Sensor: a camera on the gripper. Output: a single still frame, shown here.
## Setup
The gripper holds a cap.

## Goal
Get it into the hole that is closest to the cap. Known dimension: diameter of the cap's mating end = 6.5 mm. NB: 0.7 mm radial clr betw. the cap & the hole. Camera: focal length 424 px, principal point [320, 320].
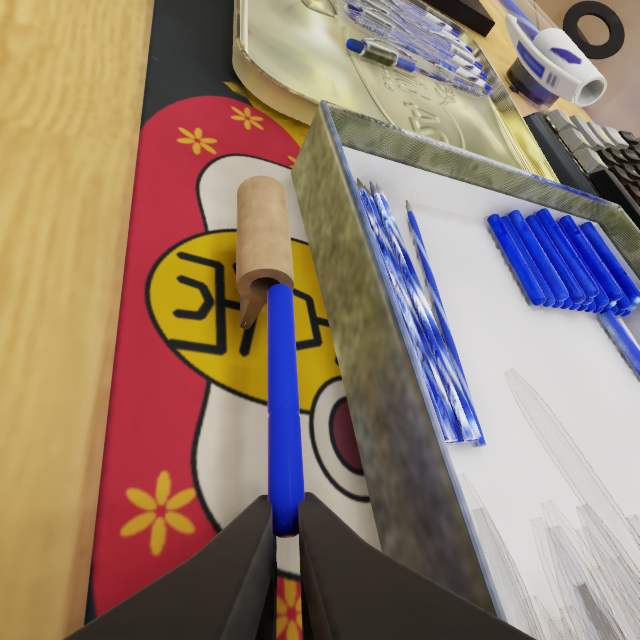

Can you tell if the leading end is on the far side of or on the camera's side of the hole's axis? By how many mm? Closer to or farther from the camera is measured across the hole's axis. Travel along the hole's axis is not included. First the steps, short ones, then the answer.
Leading end at [280, 292], hole at [265, 286]
Gap along the axis ≈ 3.3 mm
Pushed straight in, it lands at [279, 282]
Its miss has a component of 4.3 px towards the camera
Scale that way ≈ 2.4 px/mm
Offset = 4.3 / 2.4 = 1.8 mm
=> 1.8 mm to the camera's side
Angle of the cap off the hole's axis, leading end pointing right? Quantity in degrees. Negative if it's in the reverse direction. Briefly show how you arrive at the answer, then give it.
Leading end at [280, 292]
50 mm back along its center line: [286, 498]
If it were straight, that would be at [292, 503]
The difference has a component of 6.6 px left
At about 5.46 px/mm, that's 6.6 / 5.46 = 1.2 mm
Its back end leans asin(1.2 / 50) = 1° that way, so its leading end points right
=> 1
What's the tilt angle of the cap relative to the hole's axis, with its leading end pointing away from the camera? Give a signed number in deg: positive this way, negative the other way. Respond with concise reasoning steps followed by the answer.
If it were straight, the cap would be seen about 53° from end-on
It's seen about 48° from end-on
Its back end leans 53 - 48 = 5° towards the camera, so its leading end points away from the camera
=> 5
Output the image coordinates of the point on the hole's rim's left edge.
[249, 287]
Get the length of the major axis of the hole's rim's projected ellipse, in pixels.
31
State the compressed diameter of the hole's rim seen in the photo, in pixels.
19
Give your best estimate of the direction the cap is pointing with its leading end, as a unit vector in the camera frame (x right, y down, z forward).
[-0.08, -0.78, 0.62]
